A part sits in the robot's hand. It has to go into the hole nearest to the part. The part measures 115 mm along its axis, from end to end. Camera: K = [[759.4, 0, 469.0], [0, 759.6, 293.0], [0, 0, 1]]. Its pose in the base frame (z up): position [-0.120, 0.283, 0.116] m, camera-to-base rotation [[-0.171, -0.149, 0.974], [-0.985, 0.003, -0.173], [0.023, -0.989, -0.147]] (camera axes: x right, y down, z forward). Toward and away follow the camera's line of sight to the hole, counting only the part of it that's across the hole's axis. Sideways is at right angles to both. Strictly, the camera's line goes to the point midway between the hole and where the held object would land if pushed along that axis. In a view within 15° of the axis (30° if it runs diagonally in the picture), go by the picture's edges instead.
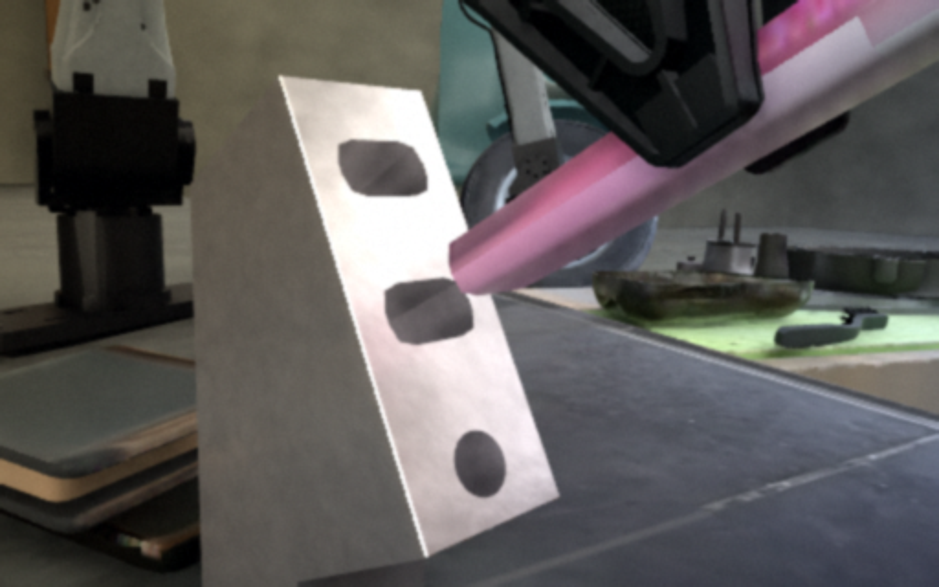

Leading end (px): (492, 263)
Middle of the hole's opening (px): (430, 310)
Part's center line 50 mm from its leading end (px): (718, 130)
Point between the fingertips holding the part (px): (759, 129)
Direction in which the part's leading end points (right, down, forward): [-0.58, 0.33, 0.75]
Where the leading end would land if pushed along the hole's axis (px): (434, 297)
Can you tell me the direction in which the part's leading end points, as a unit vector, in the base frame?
[0.78, 0.44, -0.45]
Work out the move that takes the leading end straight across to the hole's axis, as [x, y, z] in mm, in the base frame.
[-2.0, 1.0, -2.2]
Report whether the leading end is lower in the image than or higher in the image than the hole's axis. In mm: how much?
Higher, 1.8 mm
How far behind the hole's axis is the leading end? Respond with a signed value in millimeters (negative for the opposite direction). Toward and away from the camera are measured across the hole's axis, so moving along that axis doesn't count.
2.6
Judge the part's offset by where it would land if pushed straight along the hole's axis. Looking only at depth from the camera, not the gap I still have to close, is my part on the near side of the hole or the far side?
It's on the far side.
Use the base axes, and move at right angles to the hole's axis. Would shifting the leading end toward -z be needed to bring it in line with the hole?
Yes
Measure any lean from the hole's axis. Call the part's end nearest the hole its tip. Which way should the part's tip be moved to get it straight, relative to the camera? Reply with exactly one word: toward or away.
toward
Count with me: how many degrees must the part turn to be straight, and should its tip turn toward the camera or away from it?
4 degrees, toward the camera.
